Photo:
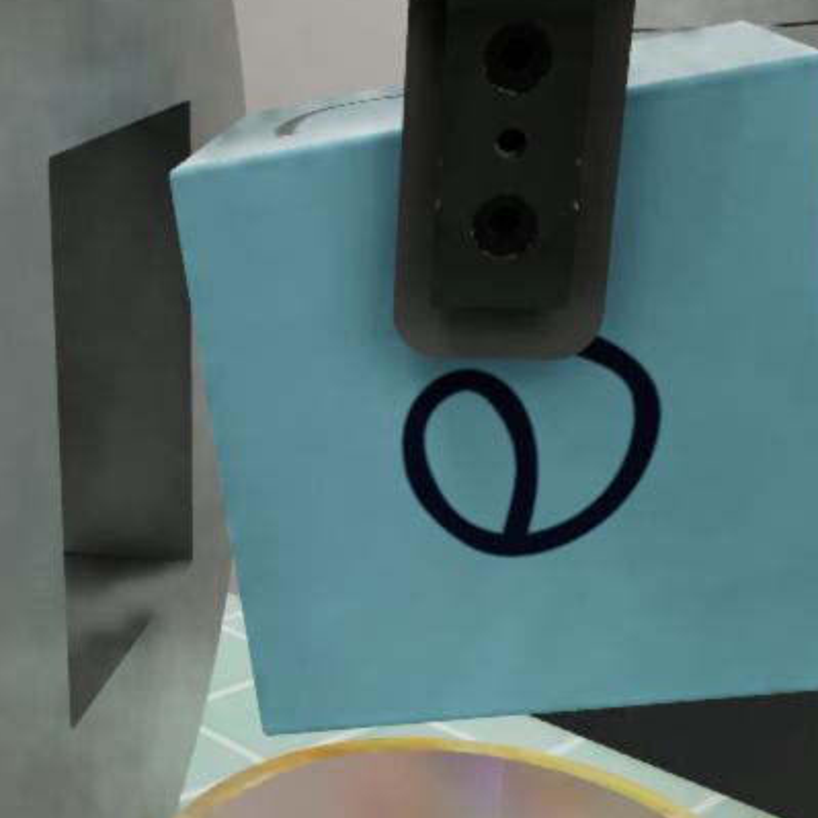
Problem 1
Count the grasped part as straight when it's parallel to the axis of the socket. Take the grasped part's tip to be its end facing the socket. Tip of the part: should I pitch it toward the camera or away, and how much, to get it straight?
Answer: Away, 2°

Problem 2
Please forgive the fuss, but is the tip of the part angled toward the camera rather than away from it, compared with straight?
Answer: Yes

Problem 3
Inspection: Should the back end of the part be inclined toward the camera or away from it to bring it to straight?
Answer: The back end should be inclined 2° toward the camera.

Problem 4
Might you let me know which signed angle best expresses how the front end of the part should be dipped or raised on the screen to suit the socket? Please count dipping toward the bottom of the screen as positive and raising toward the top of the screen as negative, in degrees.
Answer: -10°

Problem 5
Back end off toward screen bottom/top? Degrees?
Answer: Toward screen top, 10°

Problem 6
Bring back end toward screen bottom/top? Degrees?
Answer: Toward screen bottom, 10°
